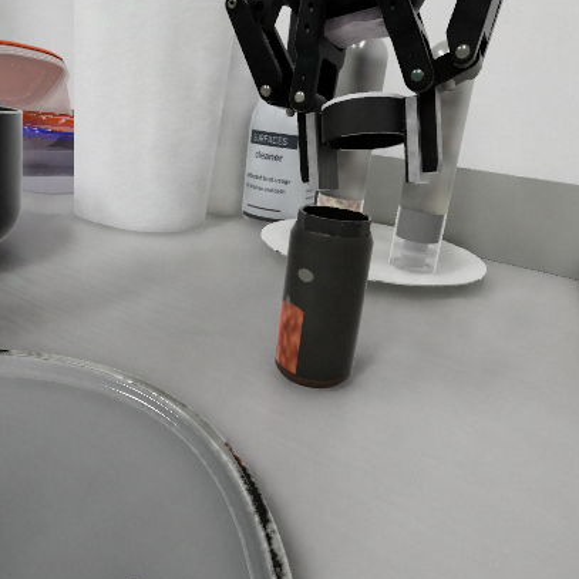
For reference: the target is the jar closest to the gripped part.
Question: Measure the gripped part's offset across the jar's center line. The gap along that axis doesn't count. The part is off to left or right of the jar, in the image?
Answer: Right
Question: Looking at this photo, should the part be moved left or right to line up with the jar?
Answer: It should be moved left.
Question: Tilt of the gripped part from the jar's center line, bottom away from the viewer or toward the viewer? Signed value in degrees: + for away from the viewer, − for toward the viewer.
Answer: -12
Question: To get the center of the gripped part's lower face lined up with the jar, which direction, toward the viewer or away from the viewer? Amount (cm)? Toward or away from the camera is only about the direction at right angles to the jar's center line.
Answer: Unclear from this view: somewhere between 1.4 cm toward and 0.2 cm away. A closer look or another angle would help.
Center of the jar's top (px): (335, 213)
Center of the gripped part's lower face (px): (367, 142)
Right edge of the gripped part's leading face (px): (412, 139)
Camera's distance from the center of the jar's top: 21.0 cm
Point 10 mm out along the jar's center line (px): (338, 192)
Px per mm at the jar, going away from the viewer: 0.4
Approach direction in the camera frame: [-0.13, 0.97, 0.23]
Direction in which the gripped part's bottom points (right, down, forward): [0.04, 1.00, 0.00]
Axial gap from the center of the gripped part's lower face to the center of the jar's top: 3.5 cm
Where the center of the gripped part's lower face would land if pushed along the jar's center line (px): (355, 215)
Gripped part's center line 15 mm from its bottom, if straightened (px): (372, 108)
